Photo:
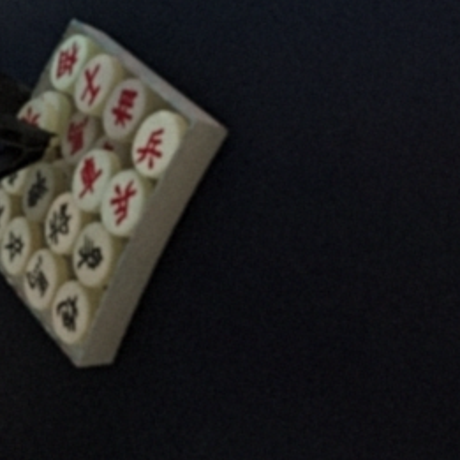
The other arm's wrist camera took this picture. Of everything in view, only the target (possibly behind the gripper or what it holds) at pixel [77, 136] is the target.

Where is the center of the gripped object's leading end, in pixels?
[41, 132]
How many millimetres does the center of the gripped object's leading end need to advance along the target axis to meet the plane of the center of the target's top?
20.8 mm
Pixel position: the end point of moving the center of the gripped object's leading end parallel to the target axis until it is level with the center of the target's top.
[73, 140]
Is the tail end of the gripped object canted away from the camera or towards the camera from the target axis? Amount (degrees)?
Towards, 1°
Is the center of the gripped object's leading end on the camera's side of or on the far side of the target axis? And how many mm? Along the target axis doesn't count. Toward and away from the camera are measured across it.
Far side, 1.8 mm
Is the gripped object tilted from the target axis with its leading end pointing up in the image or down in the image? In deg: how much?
0°
